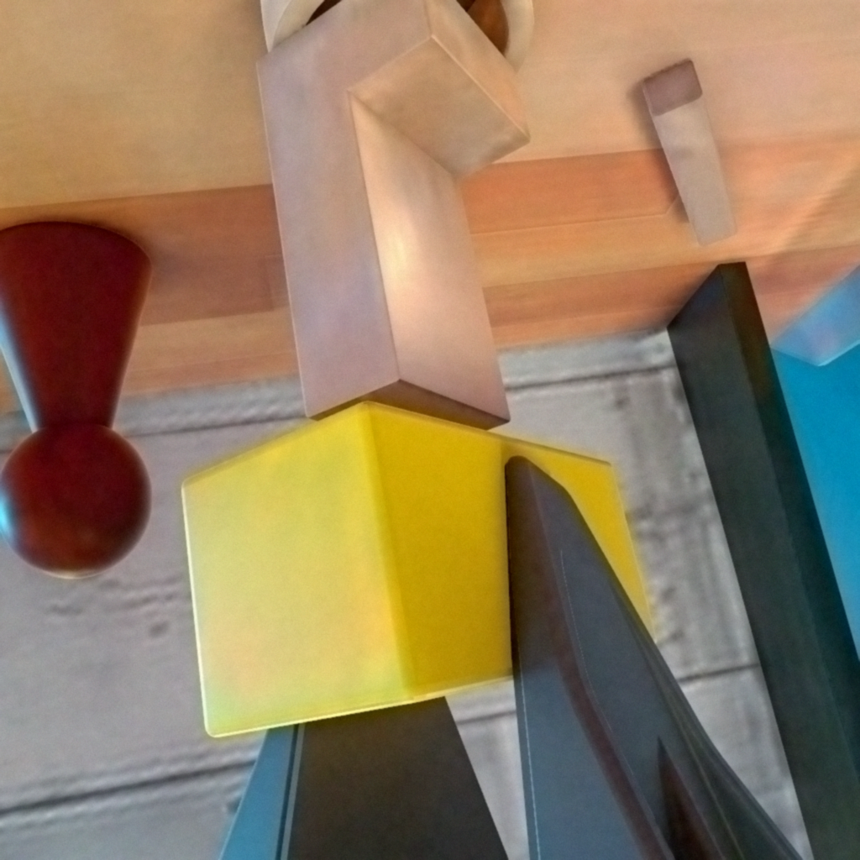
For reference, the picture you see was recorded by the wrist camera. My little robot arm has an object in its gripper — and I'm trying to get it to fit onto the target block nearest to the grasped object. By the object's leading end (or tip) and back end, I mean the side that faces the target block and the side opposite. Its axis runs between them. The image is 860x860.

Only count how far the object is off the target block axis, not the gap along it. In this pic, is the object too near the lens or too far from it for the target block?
Too near
